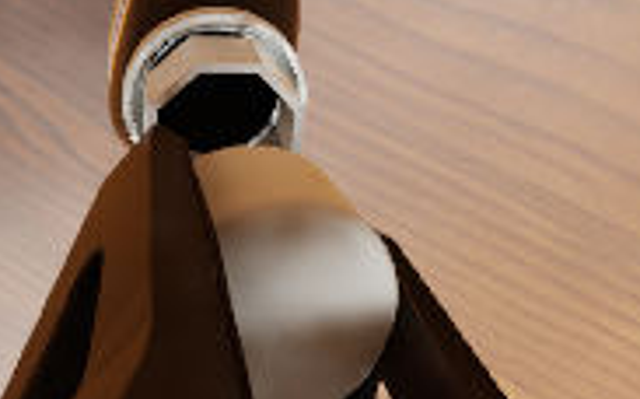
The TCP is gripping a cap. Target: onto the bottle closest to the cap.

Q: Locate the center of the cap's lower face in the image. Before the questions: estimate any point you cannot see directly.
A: (240, 254)
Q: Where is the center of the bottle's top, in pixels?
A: (225, 137)
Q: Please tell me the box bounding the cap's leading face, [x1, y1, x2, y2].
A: [123, 145, 350, 357]
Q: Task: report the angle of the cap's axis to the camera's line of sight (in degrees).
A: 32.4
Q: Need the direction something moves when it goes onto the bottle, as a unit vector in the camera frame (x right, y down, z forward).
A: [-0.10, -0.34, 0.93]
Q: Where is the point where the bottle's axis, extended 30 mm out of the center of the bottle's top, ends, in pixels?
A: (255, 251)
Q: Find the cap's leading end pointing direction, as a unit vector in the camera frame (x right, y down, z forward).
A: [-0.24, -0.26, 0.93]
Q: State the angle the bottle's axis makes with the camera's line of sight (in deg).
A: 25.7
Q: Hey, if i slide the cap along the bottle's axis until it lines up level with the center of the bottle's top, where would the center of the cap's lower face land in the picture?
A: (224, 184)
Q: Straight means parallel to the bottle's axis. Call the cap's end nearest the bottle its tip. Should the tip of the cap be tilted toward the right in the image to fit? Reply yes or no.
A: yes
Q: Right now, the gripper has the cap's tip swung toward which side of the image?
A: Left
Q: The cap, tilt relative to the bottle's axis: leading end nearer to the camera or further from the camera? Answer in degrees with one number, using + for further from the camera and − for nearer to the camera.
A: 2.3
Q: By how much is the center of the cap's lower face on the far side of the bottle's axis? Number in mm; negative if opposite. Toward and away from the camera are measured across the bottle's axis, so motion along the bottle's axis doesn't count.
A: 7.5
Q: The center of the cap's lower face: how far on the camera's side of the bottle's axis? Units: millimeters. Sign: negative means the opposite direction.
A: -7.5
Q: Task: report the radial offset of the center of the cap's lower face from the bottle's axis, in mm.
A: 7.7
